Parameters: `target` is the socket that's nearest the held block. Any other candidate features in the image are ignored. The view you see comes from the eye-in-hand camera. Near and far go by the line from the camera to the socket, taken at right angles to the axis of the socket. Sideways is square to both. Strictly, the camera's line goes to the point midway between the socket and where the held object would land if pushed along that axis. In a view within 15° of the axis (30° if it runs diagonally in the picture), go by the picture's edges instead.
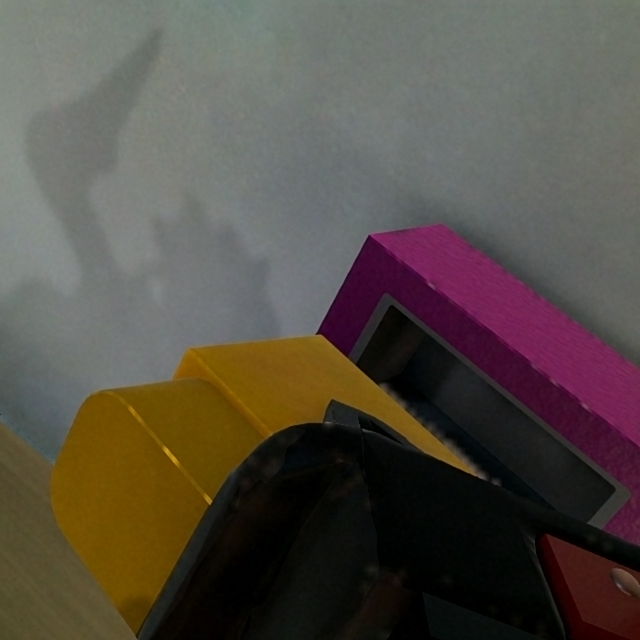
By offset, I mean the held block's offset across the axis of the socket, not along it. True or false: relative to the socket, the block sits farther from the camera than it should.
False

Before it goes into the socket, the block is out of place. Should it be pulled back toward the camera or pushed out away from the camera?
Pushed out

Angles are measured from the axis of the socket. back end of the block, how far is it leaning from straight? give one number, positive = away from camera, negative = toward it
-4°

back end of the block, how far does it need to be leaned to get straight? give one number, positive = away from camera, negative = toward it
+4°

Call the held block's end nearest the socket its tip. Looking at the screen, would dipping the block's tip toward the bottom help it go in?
No
